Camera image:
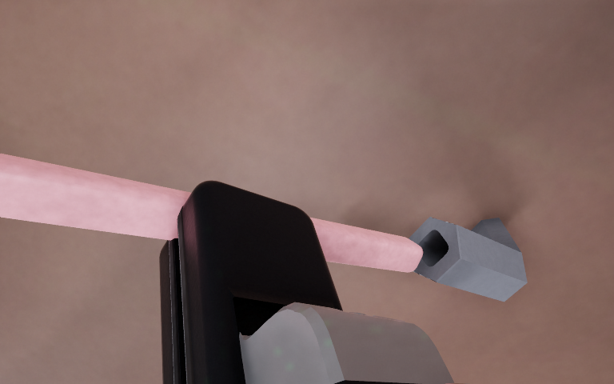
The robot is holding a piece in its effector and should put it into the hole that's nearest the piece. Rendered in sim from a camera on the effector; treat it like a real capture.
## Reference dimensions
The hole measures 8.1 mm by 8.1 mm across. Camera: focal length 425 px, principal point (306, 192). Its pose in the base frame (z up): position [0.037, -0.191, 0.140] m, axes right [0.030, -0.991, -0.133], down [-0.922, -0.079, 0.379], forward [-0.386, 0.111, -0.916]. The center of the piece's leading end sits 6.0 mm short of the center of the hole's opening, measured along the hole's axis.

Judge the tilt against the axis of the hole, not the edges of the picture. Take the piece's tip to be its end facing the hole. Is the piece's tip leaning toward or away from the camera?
It's leaning away from the camera.

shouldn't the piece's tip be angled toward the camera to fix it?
yes

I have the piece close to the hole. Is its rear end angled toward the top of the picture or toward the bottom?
Bottom

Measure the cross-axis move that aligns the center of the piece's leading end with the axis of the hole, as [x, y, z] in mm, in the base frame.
[3.1, -1.1, -1.3]

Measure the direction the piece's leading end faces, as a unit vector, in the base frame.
[-0.40, -0.69, -0.61]

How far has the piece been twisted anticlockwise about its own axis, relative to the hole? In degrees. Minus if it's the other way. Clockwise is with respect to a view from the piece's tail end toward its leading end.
20

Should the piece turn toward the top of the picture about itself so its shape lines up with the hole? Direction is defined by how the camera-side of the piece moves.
no

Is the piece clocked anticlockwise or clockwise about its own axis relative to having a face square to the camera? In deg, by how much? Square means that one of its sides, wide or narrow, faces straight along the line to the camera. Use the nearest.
clockwise, 21 deg

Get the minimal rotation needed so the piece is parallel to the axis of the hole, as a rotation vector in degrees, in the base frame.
[-5, 4, -1]

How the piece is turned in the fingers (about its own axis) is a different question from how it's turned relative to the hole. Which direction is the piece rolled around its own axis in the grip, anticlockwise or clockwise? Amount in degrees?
anticlockwise, 23 deg
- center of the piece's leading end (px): (412, 255)
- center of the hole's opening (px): (432, 248)
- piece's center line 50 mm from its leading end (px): (245, 226)
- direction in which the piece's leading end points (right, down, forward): [0.75, 0.20, 0.63]
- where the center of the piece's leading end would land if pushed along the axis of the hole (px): (427, 260)
